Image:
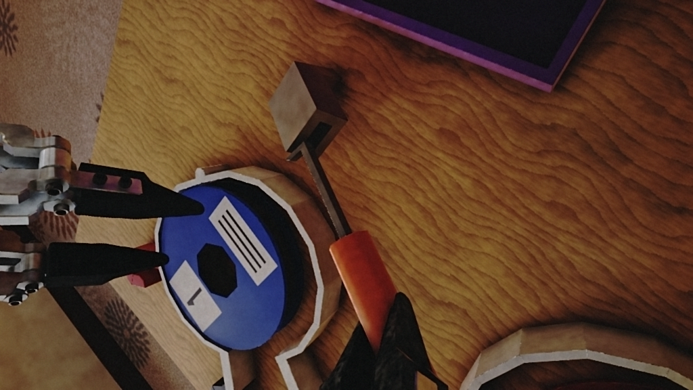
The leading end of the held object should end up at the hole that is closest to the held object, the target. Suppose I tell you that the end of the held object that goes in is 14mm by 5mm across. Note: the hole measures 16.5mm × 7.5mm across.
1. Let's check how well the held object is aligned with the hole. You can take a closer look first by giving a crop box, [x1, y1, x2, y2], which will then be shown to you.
[180, 90, 360, 270]
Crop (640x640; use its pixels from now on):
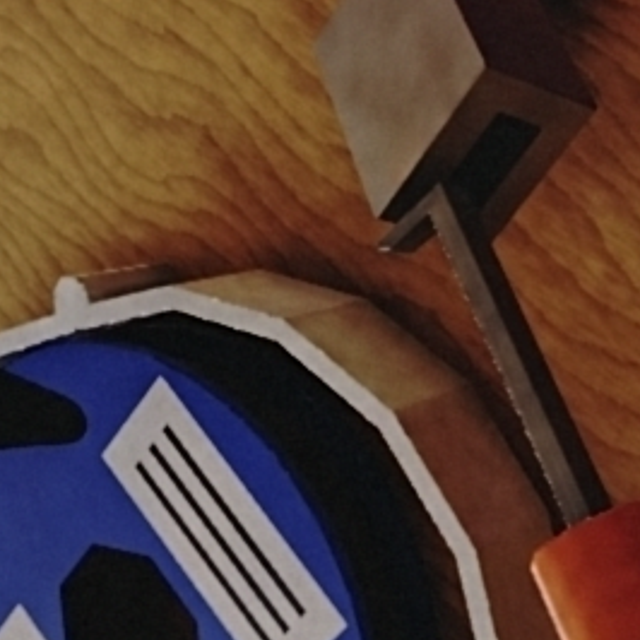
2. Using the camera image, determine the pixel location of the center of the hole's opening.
[486, 165]
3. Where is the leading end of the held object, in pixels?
[419, 213]
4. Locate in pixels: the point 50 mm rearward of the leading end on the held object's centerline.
[568, 551]
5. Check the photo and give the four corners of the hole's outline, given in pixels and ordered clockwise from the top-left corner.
[498, 111], [543, 128], [475, 215], [431, 202]
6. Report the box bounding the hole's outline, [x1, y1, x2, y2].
[431, 111, 543, 215]
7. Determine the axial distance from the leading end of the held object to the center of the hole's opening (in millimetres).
1.7 mm
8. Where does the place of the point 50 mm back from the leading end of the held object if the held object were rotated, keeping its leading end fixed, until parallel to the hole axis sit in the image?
[539, 520]
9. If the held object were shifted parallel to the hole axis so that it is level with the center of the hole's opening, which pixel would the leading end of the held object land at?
[415, 205]
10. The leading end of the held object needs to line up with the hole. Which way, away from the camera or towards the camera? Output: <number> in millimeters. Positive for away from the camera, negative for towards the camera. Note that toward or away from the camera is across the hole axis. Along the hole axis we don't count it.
-1.8
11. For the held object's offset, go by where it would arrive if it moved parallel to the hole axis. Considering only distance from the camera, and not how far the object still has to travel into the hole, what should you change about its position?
Move it closer to the camera
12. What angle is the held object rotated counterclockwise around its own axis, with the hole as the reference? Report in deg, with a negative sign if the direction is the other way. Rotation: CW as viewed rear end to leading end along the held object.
-6
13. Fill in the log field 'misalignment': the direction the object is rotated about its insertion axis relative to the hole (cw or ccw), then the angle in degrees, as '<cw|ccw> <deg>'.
cw 6
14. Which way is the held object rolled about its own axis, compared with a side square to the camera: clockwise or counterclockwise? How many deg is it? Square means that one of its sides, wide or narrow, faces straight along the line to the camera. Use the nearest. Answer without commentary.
Counterclockwise, 36 deg
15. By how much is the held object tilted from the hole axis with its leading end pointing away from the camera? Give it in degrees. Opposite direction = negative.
-15
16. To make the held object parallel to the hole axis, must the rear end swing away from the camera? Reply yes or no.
No
